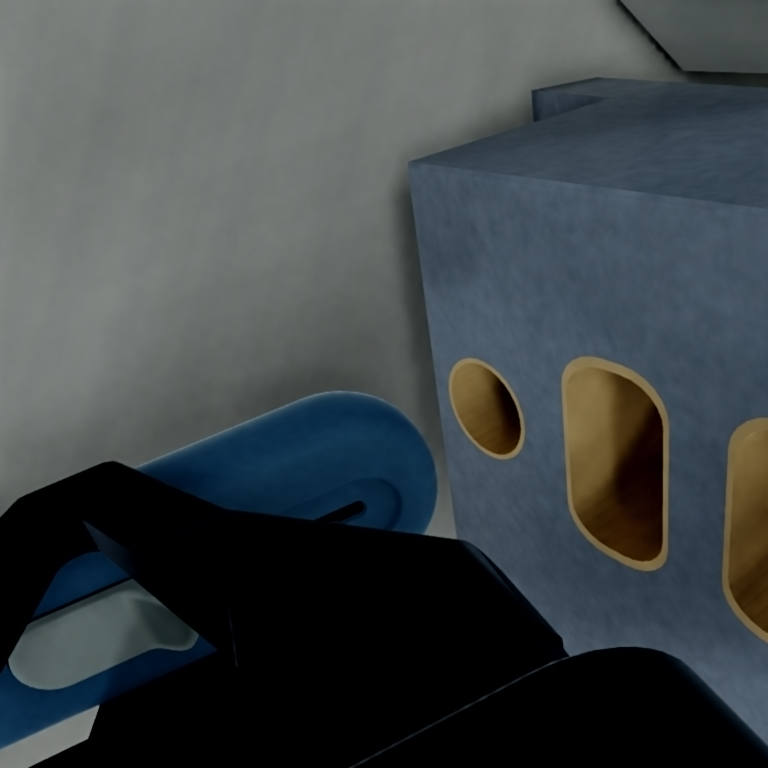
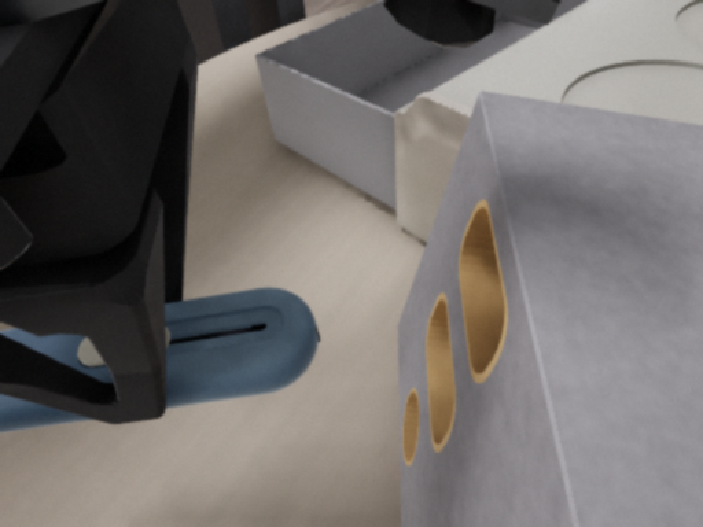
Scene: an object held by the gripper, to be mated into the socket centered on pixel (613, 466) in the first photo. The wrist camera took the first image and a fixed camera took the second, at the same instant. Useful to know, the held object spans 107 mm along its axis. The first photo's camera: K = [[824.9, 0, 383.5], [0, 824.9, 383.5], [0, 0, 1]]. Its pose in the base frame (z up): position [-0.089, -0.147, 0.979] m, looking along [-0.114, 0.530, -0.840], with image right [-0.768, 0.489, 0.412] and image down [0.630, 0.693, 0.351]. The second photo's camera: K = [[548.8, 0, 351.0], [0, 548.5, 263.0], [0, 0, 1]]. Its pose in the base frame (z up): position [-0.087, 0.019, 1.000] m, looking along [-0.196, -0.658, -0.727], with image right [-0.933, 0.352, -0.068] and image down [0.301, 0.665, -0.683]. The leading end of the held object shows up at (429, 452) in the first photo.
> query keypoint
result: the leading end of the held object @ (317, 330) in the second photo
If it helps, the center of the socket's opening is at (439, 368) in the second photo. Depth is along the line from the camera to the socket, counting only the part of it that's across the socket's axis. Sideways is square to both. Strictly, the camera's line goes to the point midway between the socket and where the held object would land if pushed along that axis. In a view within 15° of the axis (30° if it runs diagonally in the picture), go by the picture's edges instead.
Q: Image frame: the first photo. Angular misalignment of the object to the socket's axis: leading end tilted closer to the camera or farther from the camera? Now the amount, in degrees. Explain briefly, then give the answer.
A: If it were straight, the object would be seen about 61° from end-on
It's seen about 79° from end-on
Its tail end leans 79 - 61 = 18° farther from the camera, so its leading end points closer to the camera
Answer: closer, 18°
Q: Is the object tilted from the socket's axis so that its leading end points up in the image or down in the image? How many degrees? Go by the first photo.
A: down, 6°
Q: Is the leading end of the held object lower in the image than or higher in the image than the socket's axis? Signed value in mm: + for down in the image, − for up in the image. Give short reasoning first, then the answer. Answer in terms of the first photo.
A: Leading end at (429, 452), socket at (613, 466)
Gap along the axis ≈ 30.3 mm
Pushed straight in, it lands at (566, 378)
Its miss has a component of 100.1 px up in the image
Scale that way ≈ 6.0 px/mm
Offset = 100.1 / 6.0 = 16.7 mm
Answer: -16.7
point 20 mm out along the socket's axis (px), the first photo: (529, 520)
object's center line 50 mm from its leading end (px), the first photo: (110, 590)
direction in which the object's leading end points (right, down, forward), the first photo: [0.91, -0.37, 0.18]
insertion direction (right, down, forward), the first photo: [0.79, -0.37, 0.48]
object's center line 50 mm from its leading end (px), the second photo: (140, 358)
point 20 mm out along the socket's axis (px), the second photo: (358, 358)
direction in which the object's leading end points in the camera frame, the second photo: [0.98, -0.16, -0.07]
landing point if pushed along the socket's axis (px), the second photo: (426, 343)
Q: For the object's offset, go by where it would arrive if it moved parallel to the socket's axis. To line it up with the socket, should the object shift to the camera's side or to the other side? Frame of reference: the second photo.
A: the camera's side
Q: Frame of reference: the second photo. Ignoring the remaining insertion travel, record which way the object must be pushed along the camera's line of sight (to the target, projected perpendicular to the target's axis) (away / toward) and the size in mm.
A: Toward, 15.7 mm
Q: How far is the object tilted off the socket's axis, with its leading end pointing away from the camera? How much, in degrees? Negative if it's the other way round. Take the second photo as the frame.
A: -11
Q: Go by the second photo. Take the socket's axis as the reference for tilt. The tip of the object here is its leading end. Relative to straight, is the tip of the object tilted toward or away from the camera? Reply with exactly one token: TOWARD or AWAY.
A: TOWARD
